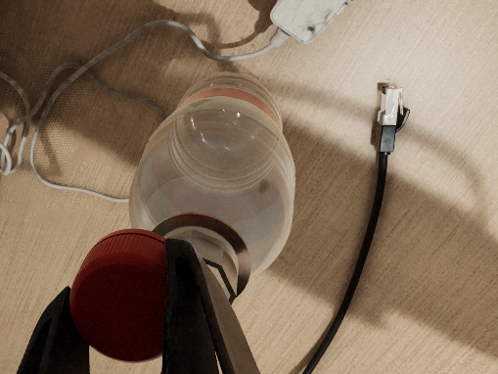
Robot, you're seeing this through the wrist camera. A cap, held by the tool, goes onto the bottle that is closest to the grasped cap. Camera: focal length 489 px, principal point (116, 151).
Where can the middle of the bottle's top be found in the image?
(188, 292)
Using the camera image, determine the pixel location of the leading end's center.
(137, 280)
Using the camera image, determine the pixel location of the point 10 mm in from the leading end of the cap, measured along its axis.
(130, 299)
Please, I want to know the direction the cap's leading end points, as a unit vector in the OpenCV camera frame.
[0.21, -0.22, 0.95]
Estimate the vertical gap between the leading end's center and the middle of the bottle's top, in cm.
0.44 cm
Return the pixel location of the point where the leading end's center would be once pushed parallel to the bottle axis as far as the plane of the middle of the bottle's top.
(140, 272)
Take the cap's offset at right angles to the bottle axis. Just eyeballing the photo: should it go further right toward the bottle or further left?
It should go further right.
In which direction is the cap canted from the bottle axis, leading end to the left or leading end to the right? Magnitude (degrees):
left, 2°
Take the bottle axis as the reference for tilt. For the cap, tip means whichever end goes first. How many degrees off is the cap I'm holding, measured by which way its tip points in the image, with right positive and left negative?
-2°
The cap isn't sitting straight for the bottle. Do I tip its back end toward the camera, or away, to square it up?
Away
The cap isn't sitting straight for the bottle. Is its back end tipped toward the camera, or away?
Toward
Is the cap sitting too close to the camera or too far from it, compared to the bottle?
Too close
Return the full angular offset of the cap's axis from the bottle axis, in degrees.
6°
